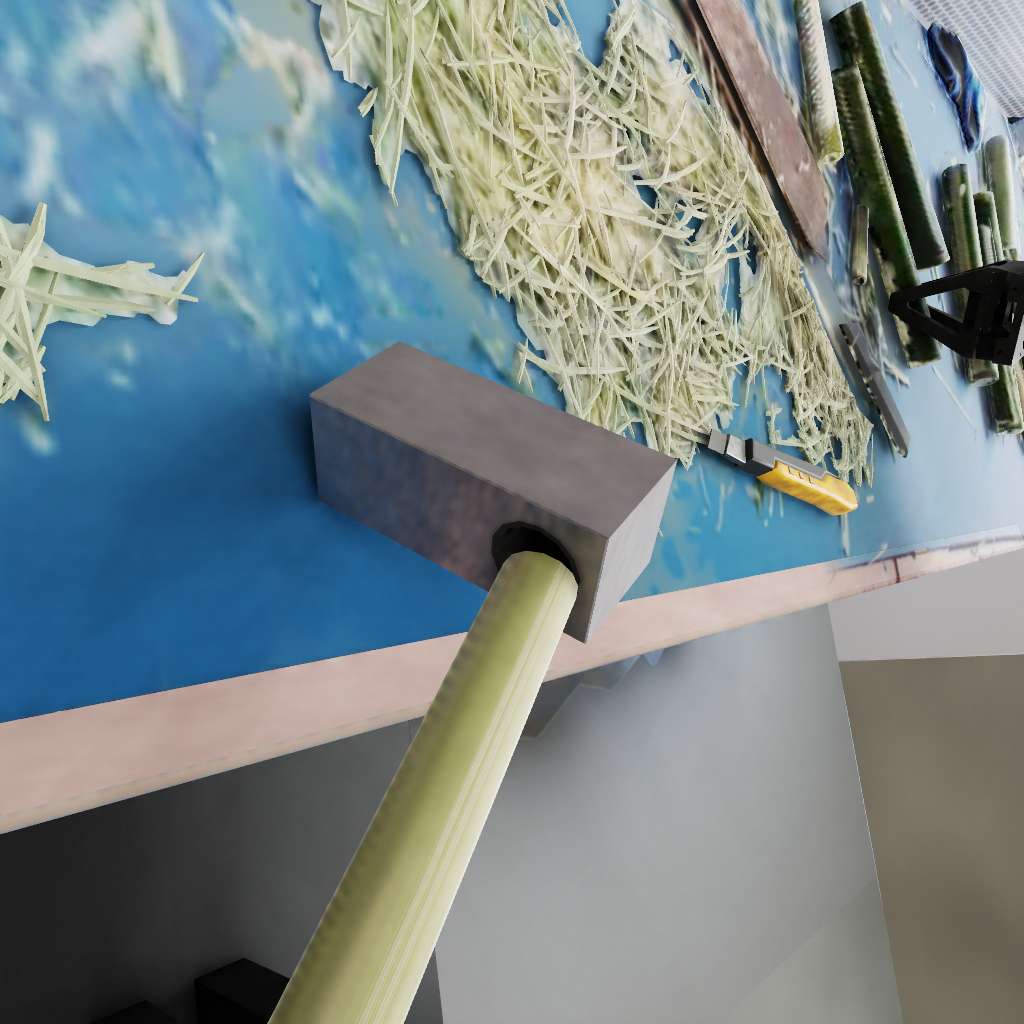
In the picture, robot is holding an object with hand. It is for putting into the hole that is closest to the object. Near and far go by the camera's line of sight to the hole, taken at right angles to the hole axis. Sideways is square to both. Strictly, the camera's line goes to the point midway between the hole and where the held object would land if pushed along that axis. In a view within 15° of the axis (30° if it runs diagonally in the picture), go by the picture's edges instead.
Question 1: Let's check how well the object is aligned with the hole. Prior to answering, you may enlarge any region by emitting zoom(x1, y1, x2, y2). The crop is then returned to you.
zoom(370, 540, 720, 890)
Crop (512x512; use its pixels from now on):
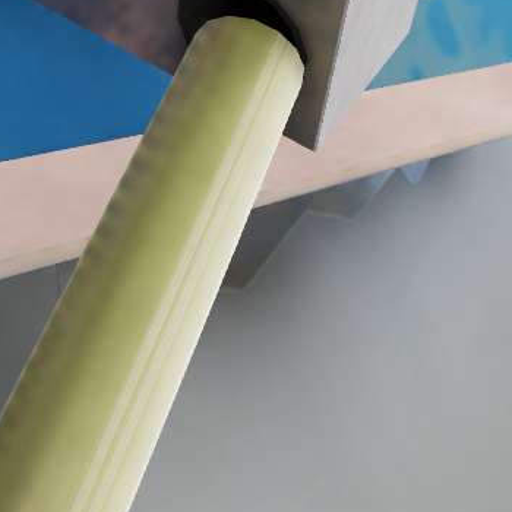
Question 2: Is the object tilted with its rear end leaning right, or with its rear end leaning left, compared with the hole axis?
right
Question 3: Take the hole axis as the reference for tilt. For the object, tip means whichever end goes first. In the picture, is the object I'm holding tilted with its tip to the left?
Yes
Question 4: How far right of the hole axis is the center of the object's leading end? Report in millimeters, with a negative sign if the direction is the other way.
+3.8
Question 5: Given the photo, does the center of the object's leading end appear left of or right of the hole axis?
right
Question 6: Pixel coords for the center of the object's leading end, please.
(248, 59)
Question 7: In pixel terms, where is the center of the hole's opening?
(240, 37)
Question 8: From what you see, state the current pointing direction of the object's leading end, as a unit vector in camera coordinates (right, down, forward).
[0.34, -0.64, 0.69]
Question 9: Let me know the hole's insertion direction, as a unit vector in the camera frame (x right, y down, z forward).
[0.54, -0.51, 0.66]
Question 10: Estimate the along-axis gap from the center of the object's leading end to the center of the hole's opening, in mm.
3.2 mm
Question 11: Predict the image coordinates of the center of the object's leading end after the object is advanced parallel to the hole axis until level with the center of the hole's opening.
(257, 49)
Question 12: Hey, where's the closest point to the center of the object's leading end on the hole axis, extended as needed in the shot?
(231, 47)
